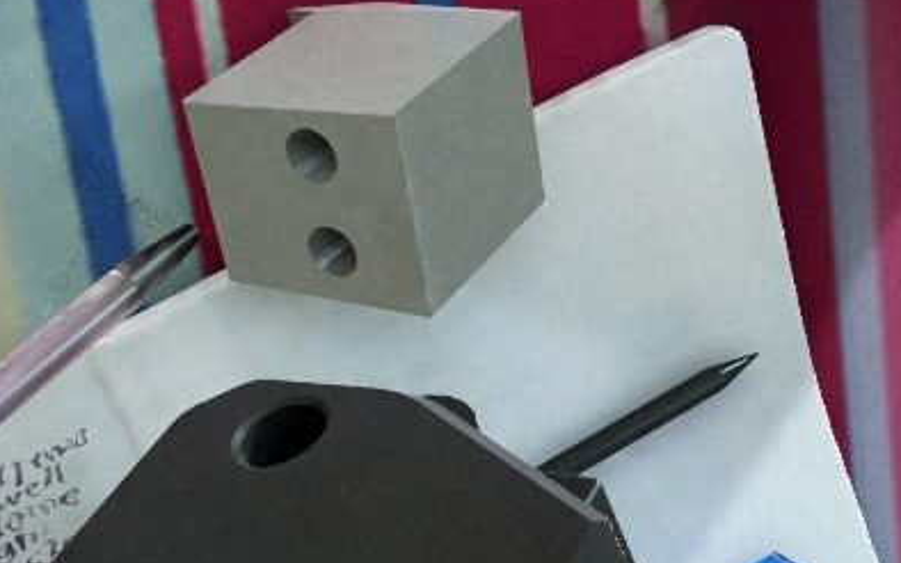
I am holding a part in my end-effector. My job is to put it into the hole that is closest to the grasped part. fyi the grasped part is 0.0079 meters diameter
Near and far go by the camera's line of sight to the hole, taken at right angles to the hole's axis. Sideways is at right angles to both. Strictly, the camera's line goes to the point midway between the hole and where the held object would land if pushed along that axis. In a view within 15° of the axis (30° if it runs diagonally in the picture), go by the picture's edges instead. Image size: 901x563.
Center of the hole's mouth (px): [311, 156]
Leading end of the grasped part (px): [196, 229]
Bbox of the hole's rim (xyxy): [286, 128, 337, 183]
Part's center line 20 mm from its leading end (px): [112, 299]
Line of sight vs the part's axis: 62 degrees
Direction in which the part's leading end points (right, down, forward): [0.70, -0.57, 0.42]
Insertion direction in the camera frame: [0.64, -0.48, 0.59]
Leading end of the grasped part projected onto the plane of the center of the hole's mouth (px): [318, 134]
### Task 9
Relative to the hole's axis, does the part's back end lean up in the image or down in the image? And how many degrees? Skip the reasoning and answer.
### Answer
2 degrees down
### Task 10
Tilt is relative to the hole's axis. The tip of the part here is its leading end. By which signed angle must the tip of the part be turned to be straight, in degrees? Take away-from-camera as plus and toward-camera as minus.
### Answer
+11°
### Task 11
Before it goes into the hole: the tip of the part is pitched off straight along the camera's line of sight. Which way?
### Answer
Toward the lens
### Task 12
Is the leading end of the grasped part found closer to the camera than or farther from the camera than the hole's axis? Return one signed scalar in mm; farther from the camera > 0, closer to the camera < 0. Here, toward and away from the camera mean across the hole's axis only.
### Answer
-5
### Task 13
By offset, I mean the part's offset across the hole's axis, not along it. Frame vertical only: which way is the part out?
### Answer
Toward the top
